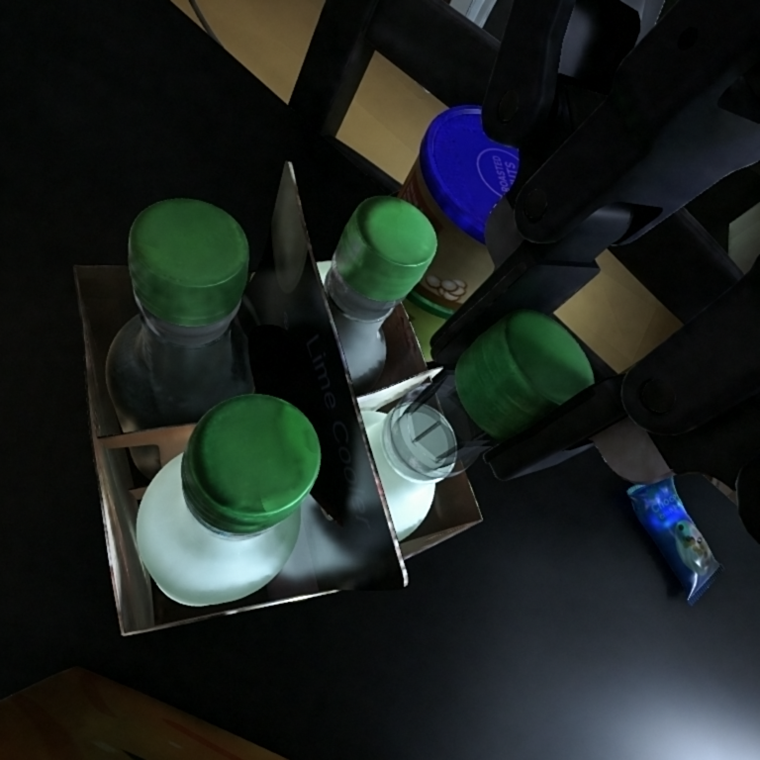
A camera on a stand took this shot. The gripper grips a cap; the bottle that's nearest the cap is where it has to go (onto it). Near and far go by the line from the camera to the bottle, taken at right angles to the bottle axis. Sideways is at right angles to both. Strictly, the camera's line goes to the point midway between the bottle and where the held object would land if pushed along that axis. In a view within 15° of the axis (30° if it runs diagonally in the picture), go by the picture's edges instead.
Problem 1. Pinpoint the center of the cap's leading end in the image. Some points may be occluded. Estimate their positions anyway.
(497, 395)
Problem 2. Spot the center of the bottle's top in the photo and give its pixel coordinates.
(468, 407)
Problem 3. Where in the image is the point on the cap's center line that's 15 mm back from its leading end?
(542, 361)
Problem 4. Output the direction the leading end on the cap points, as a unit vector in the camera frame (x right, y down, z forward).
[-0.45, 0.51, 0.73]
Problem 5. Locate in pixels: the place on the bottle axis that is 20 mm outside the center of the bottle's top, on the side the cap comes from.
(519, 371)
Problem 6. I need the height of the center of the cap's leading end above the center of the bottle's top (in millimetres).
6.4 mm
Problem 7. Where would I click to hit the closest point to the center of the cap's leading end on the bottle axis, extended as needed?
(483, 396)
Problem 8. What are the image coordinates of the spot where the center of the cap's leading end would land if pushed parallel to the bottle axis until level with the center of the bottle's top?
(482, 406)
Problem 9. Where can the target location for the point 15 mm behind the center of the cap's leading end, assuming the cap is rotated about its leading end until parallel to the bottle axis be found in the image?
(539, 367)
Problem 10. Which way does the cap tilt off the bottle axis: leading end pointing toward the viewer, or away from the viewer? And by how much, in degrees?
Toward, 8.7 degrees
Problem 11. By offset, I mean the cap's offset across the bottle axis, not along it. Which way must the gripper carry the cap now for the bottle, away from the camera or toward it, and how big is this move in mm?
Toward the camera, 3.8 mm.
